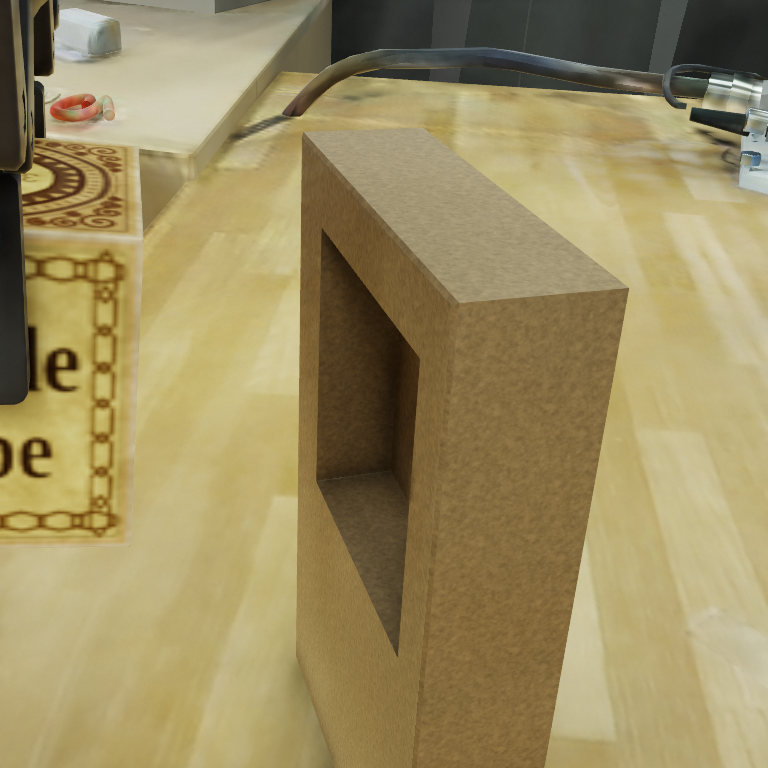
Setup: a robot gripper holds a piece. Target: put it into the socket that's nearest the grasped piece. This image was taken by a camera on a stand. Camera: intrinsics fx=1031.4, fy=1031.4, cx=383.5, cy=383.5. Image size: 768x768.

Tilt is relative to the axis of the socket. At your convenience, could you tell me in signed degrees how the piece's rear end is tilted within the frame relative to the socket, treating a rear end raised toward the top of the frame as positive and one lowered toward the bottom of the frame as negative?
+8°

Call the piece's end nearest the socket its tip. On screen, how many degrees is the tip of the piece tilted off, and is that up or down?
8°, down

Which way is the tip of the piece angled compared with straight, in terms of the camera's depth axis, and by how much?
Toward the camera, 2°

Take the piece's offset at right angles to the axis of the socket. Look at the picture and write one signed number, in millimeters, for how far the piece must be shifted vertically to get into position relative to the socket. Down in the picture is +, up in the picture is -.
+23.6 mm

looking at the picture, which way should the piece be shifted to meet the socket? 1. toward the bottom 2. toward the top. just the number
1

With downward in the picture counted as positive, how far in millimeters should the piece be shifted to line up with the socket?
+23.6 mm

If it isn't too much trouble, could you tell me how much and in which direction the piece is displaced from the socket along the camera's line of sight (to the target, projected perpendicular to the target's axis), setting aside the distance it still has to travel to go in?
11.9 mm away from the camera
